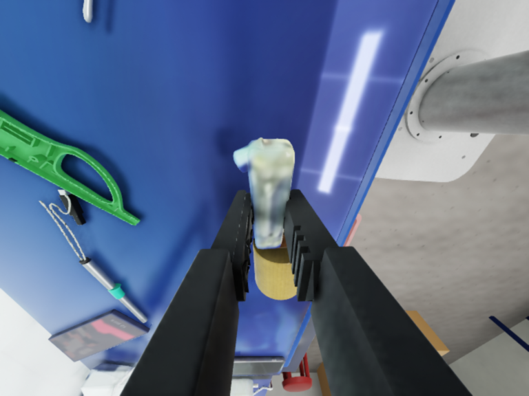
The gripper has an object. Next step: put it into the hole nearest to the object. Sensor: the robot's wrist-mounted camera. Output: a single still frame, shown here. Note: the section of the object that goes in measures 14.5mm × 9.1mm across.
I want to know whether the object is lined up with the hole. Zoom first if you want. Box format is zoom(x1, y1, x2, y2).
zoom(200, 150, 350, 300)
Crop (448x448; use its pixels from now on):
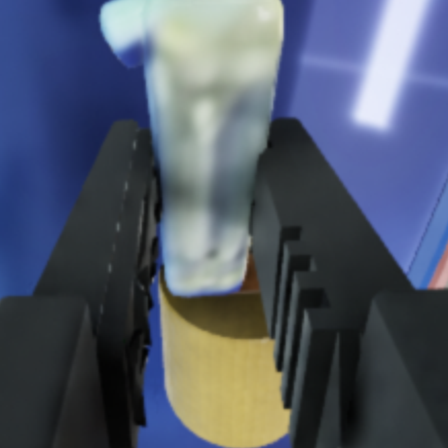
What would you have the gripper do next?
Tilt the object's back end 18.9° farther from the camera, pivoting on its leading end. Move the object 7.2 mm right and 3.6 mm farther from the camera. Then guide it straight in.
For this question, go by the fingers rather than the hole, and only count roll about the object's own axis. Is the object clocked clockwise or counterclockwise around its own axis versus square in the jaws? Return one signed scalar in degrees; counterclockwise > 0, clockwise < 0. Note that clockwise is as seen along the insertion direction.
1.6
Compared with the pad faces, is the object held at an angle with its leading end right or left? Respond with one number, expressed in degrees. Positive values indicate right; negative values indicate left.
0.2
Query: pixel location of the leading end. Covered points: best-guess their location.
(204, 279)
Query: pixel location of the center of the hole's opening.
(240, 272)
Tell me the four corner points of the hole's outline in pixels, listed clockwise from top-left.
(199, 256), (273, 253), (284, 288), (203, 293)
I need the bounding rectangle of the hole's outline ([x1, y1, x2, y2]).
[199, 253, 284, 293]
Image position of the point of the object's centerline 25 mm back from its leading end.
(205, 202)
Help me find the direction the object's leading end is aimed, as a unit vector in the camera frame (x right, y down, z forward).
[0.01, 0.69, 0.72]
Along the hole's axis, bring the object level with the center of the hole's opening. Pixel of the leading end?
(204, 283)
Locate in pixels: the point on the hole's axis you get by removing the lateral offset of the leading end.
(240, 267)
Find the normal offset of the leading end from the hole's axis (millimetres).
8.0
